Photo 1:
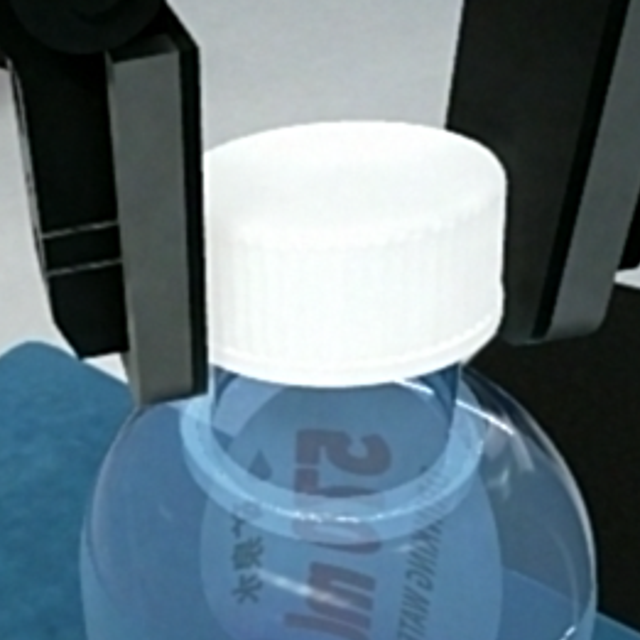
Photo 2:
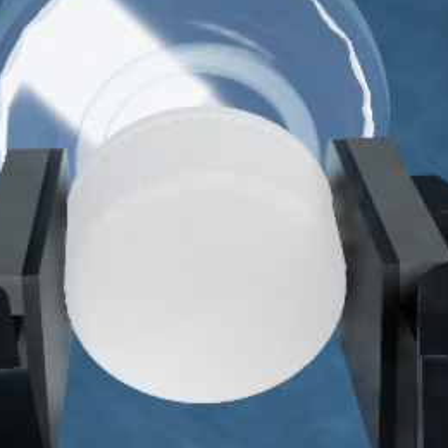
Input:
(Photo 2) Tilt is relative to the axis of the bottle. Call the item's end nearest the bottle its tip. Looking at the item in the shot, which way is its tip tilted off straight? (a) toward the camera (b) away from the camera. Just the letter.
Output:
a
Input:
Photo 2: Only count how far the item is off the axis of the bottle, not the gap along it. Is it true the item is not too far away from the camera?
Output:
No
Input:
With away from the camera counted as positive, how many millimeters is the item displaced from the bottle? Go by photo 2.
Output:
2 mm
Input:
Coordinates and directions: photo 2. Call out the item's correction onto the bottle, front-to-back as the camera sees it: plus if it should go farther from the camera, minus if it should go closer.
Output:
-2 mm
